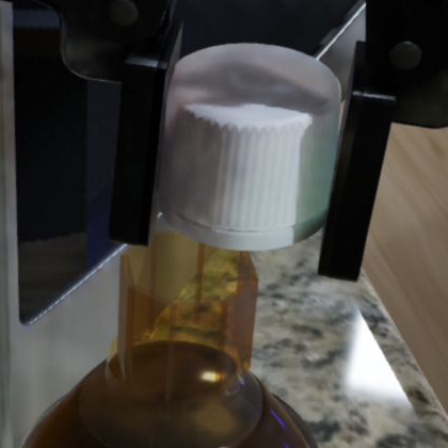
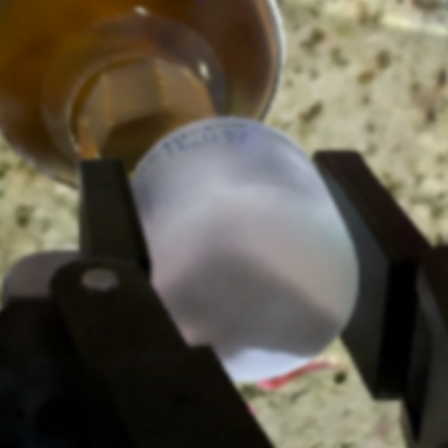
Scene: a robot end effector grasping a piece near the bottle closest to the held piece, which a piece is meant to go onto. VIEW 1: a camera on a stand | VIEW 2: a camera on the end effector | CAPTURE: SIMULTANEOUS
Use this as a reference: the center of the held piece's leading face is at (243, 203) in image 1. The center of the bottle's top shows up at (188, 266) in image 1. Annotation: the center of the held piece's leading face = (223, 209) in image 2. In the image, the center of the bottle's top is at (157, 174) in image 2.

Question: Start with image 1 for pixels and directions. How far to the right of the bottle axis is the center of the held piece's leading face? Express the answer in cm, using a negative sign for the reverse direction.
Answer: 0.90
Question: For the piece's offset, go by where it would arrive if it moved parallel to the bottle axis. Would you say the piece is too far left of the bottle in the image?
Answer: No
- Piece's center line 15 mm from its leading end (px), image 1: (247, 129)
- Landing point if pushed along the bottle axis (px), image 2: (212, 170)
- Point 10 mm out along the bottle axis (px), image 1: (191, 220)
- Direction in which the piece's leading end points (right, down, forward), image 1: [0.03, 0.84, 0.54]
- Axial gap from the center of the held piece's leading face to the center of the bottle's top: 1.45 cm
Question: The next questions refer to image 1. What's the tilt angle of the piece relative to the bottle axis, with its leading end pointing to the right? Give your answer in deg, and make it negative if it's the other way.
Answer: 0.9
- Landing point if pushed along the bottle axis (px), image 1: (238, 269)
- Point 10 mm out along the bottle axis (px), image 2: (162, 201)
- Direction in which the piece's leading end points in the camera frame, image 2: [0.04, -0.36, 0.93]
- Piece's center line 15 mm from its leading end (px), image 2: (236, 256)
